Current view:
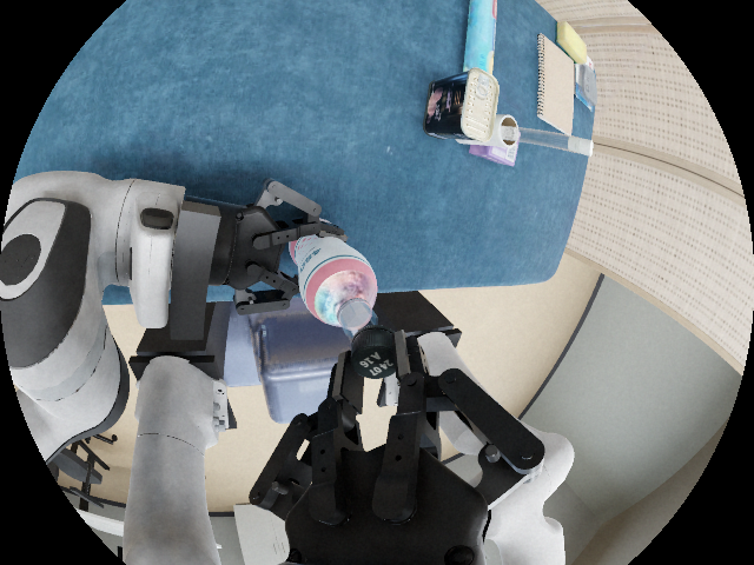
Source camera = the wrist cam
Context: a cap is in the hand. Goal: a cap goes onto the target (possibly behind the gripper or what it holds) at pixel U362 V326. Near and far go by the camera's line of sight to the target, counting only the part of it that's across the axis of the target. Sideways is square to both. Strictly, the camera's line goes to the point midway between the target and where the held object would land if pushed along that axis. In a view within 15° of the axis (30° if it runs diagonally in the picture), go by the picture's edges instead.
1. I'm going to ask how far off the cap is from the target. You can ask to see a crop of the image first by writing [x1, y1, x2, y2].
[320, 270, 440, 390]
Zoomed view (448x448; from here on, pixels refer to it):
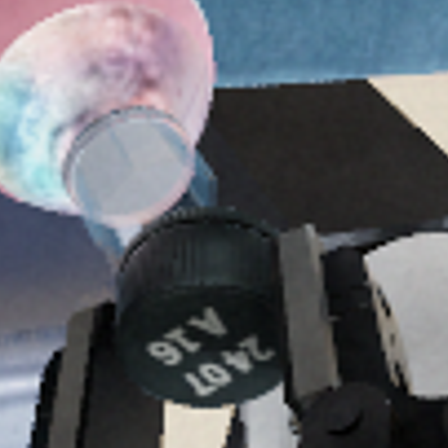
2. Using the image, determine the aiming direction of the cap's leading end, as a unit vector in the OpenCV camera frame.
[0.00, -0.47, 0.88]
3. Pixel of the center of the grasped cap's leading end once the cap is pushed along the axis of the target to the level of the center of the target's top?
[168, 212]
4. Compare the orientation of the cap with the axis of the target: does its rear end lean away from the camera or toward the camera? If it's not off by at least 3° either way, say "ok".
Toward
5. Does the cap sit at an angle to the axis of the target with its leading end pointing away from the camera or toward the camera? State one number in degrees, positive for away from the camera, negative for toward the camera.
10
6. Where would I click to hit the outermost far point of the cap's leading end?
[238, 335]
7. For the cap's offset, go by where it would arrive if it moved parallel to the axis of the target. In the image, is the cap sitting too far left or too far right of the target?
Right
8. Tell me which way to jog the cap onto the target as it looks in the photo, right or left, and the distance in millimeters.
Left, 2.0 millimeters
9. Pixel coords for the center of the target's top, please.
[156, 213]
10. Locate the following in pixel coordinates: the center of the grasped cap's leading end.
[208, 276]
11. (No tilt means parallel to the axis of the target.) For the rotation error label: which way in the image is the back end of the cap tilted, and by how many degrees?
Left, 20°
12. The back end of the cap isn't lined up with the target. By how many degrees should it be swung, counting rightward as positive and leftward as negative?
+20°
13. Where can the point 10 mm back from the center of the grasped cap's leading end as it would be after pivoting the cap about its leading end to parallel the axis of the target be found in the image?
[231, 313]
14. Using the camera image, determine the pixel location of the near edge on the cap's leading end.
[174, 210]
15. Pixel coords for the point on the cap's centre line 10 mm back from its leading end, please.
[208, 315]
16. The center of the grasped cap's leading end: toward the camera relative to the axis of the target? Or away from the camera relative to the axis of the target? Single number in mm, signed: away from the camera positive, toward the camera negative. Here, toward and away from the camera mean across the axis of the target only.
1.3
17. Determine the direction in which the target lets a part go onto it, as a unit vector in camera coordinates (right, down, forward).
[-0.38, -0.45, 0.81]
